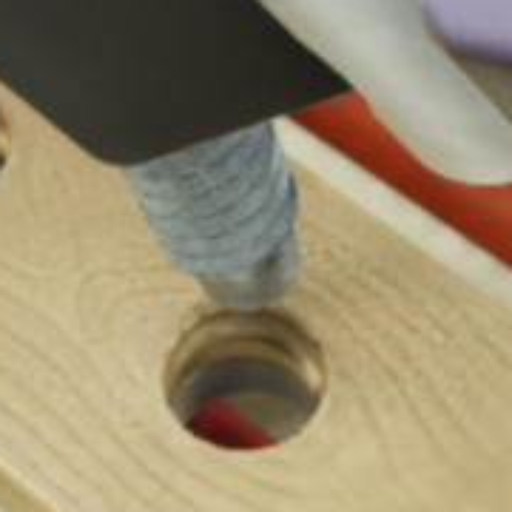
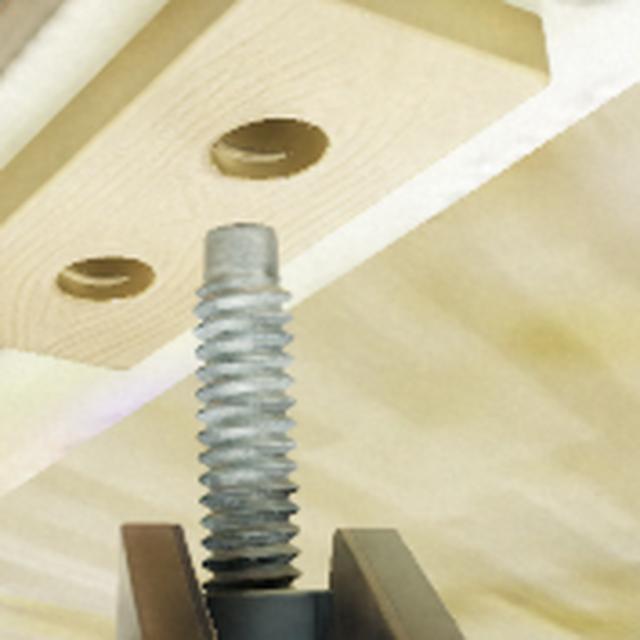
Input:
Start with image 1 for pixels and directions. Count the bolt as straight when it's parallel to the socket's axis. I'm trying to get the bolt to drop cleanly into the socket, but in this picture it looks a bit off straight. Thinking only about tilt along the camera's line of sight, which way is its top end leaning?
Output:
Away from the camera

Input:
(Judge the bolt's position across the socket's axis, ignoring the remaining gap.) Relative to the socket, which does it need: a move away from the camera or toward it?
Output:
toward

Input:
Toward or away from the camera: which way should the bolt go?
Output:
Toward the camera

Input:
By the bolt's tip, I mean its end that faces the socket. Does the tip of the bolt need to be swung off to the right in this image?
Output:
No.
